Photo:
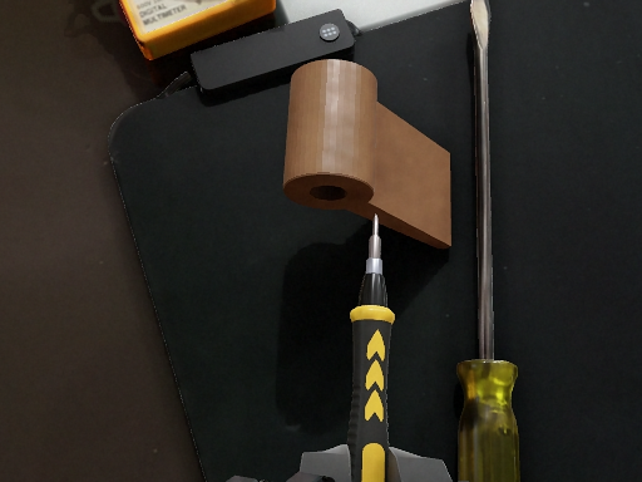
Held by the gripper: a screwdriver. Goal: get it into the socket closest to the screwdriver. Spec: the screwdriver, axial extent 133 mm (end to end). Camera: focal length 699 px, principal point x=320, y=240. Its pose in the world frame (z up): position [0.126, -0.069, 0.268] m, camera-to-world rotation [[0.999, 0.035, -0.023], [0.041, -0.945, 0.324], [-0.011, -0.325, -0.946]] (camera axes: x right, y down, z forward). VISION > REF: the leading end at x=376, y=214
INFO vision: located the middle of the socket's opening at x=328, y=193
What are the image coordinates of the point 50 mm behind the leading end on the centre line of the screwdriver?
x=370, y=359

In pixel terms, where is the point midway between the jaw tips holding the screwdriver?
x=366, y=454

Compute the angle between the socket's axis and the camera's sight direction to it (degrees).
67°

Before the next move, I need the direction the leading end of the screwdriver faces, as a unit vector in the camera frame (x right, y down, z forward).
[0.06, -0.95, 0.31]

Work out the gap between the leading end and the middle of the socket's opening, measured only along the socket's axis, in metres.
0.0101 m

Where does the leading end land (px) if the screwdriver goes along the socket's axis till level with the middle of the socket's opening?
x=376, y=187

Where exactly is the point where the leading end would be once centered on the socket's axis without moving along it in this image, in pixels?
x=327, y=219

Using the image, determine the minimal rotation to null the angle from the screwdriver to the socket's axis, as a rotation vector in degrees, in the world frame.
[-1, 0, 0]

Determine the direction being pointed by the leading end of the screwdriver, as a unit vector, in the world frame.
[0.02, 1.00, 0.02]

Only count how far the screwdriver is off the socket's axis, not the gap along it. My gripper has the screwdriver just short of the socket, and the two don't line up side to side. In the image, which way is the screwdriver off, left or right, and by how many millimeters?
Right, 17.1 mm

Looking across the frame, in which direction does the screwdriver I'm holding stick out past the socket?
To the right.

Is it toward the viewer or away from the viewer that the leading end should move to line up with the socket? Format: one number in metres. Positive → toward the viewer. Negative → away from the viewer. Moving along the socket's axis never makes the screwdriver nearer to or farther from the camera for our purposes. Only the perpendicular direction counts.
-0.0067

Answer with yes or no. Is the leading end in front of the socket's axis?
yes

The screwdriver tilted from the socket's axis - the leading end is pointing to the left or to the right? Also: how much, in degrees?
0°

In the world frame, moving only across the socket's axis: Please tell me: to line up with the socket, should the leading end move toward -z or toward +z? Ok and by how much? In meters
-z, 0.0070 m

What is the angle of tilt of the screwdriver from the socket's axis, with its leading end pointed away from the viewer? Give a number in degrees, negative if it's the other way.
-1

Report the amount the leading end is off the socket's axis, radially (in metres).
0.0184 m
